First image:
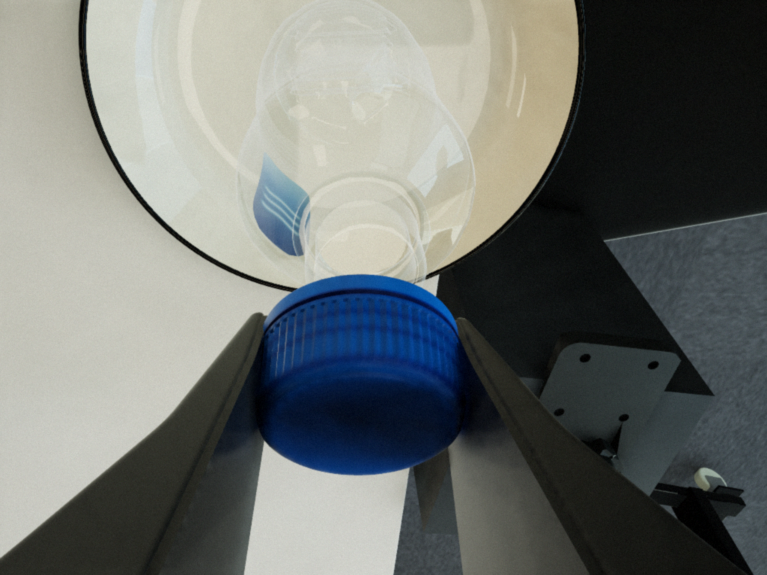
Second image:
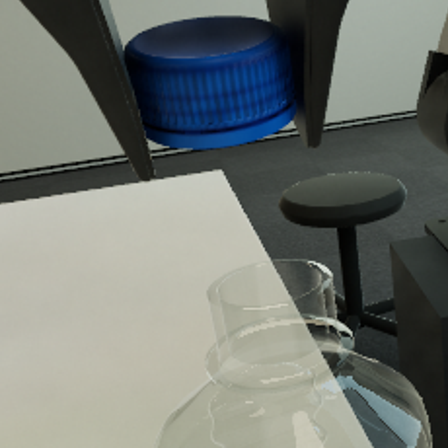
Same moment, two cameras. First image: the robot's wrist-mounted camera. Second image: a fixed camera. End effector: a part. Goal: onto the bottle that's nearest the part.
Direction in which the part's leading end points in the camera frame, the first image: [-0.03, -0.73, 0.68]
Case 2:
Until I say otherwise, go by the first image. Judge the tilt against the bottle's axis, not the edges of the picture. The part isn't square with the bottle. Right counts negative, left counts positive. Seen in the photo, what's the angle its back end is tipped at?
3.7°
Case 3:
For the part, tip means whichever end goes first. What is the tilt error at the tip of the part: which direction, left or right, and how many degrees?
Right, 3.7°
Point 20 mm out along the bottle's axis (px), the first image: [372, 330]
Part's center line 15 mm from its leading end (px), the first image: [360, 420]
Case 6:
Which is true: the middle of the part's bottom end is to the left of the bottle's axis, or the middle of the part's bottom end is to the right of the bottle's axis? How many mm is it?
Left, 2.4 mm
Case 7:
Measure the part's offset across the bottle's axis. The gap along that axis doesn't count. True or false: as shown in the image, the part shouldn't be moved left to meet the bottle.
True
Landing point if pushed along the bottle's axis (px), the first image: [350, 235]
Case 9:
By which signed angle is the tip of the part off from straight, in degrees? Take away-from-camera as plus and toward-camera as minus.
-12.2°
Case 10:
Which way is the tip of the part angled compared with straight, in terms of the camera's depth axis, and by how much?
Toward the camera, 12.2°
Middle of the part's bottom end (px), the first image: [360, 341]
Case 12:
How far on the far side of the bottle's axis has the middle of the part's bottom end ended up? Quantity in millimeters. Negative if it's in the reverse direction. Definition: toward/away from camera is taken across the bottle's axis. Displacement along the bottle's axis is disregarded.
-9.9
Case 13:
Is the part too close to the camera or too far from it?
Too close
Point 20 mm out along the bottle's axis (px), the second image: [256, 192]
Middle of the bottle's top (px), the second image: [269, 281]
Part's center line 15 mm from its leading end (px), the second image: [206, 43]
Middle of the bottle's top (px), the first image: [366, 273]
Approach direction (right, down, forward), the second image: [0.08, 0.93, 0.35]
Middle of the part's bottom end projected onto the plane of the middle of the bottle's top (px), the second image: [245, 269]
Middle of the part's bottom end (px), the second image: [219, 115]
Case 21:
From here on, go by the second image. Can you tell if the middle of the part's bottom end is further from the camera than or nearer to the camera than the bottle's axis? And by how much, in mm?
Further, 9.0 mm
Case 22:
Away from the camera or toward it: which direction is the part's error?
Away from the camera.
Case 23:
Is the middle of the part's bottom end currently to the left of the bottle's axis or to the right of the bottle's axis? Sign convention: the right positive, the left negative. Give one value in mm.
-4.8
